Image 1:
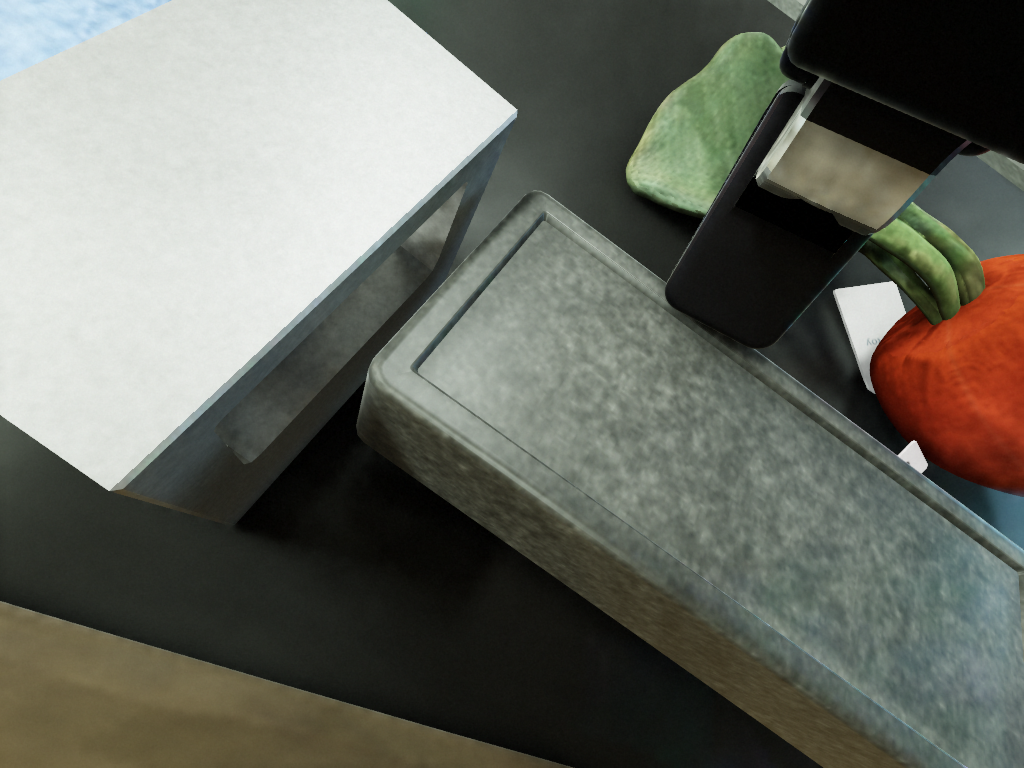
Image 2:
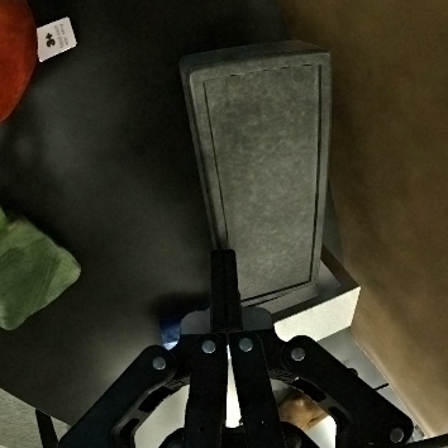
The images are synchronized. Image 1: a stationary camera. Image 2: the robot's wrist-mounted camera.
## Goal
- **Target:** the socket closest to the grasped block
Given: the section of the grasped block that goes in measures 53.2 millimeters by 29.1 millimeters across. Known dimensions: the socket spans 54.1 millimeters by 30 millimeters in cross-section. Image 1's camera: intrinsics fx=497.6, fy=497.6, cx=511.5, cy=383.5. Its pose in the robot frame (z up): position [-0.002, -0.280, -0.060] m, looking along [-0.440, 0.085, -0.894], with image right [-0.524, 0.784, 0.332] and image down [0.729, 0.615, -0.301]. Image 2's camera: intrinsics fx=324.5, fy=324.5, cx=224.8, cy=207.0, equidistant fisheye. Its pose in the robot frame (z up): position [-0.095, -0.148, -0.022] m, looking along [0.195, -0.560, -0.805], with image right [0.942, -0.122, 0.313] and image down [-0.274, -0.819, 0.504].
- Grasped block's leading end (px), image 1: (442, 306)
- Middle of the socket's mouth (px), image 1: (356, 325)
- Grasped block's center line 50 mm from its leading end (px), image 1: (654, 459)
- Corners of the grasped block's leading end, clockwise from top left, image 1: (533, 182), (489, 271), (349, 433), (361, 368)
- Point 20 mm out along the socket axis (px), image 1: (450, 398)
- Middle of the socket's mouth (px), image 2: (292, 284)
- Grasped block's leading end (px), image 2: (267, 280)
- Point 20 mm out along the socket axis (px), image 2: (292, 261)
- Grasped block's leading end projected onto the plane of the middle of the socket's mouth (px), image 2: (268, 289)
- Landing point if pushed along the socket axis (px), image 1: (408, 278)
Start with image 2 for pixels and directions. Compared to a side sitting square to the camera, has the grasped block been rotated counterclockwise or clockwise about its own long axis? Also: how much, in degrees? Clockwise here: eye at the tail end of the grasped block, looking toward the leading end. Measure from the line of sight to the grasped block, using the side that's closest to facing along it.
Counterclockwise, 16.3 degrees
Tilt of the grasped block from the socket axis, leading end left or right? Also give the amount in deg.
Left, 0.4 degrees
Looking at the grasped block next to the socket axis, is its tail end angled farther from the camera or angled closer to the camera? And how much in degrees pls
Closer, 3.3 degrees
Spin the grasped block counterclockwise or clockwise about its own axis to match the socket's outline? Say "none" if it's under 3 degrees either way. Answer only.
Counterclockwise
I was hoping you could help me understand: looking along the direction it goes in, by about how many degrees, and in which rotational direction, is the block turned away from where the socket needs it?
5.4° clockwise
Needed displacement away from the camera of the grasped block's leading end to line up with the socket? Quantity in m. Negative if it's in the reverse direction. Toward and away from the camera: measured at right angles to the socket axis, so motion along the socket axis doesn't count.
0.0034
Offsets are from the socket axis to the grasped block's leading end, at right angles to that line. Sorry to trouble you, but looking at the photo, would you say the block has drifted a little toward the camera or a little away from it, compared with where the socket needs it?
toward
